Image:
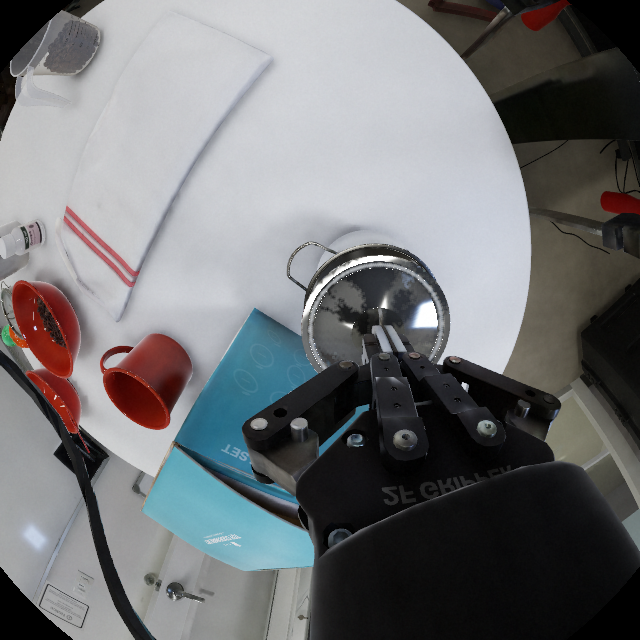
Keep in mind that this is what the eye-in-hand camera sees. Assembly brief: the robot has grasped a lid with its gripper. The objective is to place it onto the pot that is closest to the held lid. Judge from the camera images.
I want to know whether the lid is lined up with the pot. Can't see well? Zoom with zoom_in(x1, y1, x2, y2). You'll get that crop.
zoom_in(290, 190, 520, 420)
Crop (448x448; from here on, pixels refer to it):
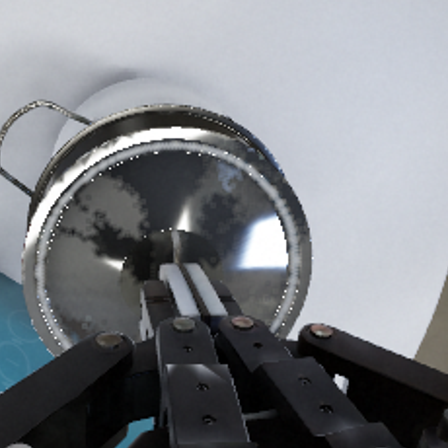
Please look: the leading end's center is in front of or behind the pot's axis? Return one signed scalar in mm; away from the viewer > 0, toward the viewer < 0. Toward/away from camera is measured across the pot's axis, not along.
6.8
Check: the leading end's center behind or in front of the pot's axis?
Behind
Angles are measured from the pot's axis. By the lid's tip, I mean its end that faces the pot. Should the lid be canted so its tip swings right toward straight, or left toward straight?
Right
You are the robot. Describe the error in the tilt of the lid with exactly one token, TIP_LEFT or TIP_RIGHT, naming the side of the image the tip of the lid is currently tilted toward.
TIP_LEFT
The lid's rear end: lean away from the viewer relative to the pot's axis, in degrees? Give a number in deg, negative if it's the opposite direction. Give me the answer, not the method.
-9
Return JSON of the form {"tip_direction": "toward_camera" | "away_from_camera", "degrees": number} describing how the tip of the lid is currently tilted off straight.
{"tip_direction": "away_from_camera", "degrees": 9}
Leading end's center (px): [170, 274]
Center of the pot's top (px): [163, 239]
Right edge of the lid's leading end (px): [292, 246]
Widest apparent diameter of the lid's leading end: 254 px
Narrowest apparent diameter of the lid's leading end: 235 px
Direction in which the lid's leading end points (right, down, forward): [0.06, -0.33, 0.94]
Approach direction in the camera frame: [0.08, -0.48, 0.87]
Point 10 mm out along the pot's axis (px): [165, 252]
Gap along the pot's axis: 13.1 mm
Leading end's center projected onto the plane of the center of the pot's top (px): [166, 255]
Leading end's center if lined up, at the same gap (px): [166, 257]
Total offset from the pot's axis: 6.8 mm
